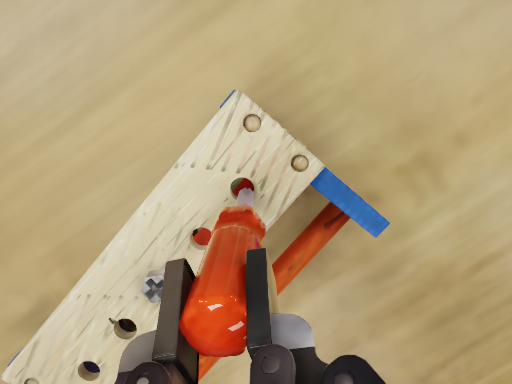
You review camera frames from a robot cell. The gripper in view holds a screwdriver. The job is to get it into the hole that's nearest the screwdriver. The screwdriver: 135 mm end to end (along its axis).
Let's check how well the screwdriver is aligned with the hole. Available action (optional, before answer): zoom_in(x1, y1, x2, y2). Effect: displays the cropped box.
zoom_in(180, 130, 280, 230)
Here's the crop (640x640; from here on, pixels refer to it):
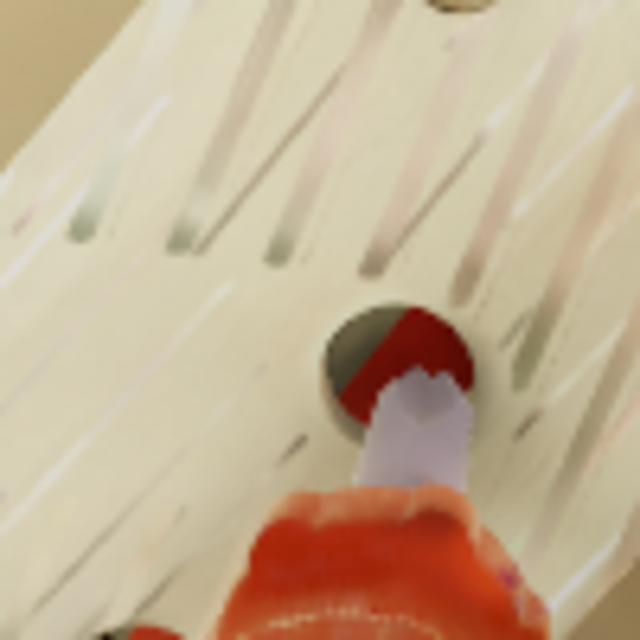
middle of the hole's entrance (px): (397, 380)
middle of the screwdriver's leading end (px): (428, 389)
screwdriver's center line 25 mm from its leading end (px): (410, 483)
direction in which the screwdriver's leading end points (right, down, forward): [0.04, -0.32, 0.94]

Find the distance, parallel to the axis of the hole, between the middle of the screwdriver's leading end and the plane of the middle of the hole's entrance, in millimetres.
Hard to tell from nearly end-on: about 0 to 25 mm. A look from the side would help.
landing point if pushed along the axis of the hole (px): (429, 385)
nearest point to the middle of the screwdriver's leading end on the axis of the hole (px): (396, 384)
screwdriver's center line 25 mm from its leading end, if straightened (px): (421, 445)

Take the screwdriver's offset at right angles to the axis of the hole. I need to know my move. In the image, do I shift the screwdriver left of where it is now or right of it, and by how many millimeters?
Left of it, 3 mm

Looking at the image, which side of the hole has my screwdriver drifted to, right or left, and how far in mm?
Right, 3 mm

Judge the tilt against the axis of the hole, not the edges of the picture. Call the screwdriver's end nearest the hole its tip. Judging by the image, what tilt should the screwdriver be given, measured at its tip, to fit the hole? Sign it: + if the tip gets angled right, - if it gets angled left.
-2.3°

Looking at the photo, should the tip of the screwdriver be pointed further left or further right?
It should be pointed further left.

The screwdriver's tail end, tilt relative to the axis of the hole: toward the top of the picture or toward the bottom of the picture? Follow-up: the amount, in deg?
7.8 deg down

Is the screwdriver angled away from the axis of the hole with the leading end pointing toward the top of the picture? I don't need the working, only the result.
yes
